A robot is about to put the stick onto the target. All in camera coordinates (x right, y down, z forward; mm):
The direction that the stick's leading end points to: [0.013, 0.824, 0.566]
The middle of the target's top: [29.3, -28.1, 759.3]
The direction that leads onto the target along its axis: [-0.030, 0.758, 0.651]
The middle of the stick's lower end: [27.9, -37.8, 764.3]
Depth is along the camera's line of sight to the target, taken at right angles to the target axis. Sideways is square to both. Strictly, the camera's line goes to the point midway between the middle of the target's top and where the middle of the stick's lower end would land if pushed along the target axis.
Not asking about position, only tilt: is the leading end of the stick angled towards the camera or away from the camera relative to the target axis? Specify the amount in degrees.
towards, 6°
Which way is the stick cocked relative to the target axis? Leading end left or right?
right
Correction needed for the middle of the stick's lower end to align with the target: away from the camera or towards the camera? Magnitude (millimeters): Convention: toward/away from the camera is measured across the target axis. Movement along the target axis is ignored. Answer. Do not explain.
towards, 10 mm
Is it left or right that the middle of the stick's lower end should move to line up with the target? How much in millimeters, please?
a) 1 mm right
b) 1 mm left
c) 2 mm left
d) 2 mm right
d
